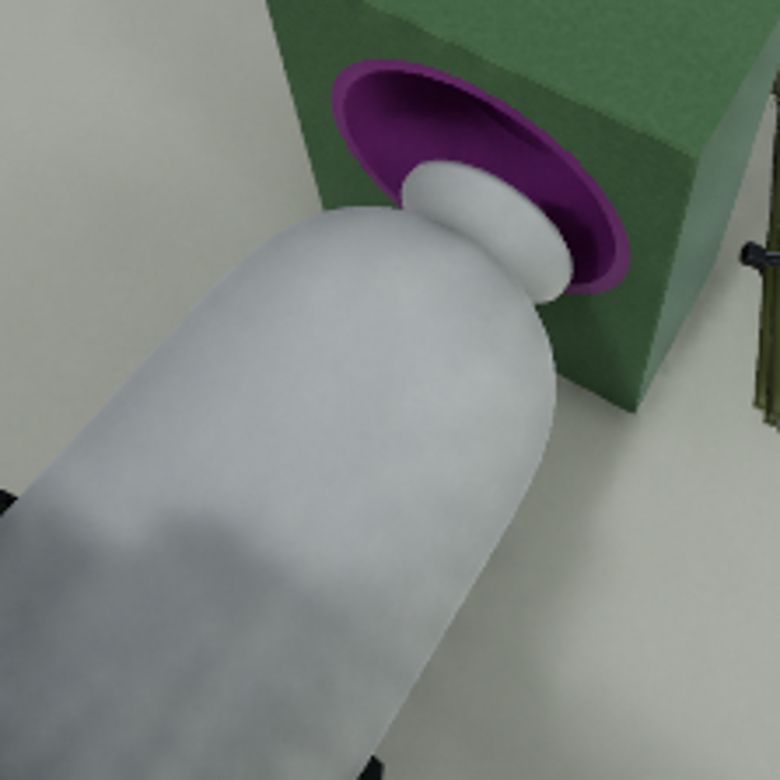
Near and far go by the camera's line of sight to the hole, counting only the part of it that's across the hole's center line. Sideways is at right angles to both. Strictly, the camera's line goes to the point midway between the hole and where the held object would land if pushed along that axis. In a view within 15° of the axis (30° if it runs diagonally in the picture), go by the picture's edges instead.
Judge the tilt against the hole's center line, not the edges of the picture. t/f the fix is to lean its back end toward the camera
false

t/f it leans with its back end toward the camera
true

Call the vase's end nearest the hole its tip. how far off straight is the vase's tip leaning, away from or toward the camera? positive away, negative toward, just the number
+5°

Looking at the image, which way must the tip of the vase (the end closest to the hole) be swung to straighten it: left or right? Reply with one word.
left

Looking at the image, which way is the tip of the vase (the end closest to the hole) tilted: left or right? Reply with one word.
right

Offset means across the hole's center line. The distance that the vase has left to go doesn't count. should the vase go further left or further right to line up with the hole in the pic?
further left

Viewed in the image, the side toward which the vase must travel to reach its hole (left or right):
Left
